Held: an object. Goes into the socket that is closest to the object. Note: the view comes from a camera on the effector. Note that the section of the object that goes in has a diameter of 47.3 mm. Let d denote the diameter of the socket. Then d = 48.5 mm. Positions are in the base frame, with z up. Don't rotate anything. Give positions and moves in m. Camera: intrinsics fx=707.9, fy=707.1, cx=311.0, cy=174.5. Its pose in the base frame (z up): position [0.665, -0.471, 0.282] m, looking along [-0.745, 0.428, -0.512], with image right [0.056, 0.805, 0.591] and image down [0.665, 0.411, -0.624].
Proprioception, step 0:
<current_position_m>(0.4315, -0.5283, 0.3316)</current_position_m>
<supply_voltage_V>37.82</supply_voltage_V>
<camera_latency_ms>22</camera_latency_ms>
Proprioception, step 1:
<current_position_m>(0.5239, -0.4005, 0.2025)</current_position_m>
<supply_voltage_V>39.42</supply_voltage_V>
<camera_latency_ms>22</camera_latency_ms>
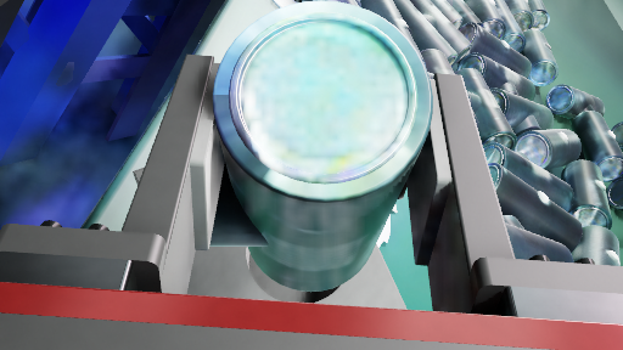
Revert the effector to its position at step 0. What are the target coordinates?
(0.4315, -0.5283, 0.3316)

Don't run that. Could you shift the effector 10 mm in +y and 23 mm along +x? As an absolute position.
(0.5469, -0.3905, 0.2025)

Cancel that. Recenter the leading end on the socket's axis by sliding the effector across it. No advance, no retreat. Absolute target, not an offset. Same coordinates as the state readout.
(0.5172, -0.4045, 0.2042)
